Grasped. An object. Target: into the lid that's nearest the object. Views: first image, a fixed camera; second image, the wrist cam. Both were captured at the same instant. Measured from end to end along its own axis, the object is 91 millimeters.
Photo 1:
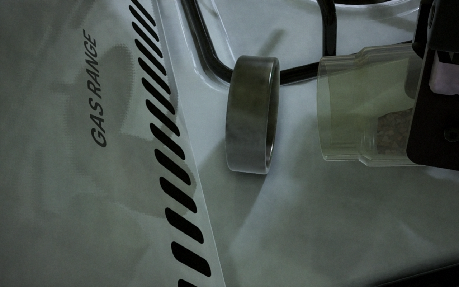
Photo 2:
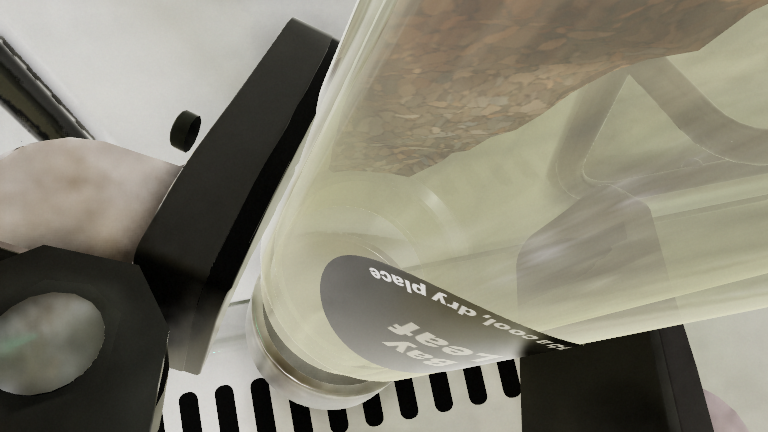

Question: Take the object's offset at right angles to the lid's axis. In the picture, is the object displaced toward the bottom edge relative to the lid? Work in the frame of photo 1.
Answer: No
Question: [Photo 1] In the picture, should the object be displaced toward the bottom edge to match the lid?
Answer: Yes
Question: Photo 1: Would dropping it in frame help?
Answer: Yes
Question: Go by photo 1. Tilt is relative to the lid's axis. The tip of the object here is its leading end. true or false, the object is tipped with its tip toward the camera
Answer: false
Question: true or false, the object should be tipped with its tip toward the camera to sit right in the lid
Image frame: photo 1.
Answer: true
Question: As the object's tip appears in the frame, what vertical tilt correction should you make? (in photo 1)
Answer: Tip tilted up
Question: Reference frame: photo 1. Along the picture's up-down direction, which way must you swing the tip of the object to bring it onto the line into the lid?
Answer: Upward
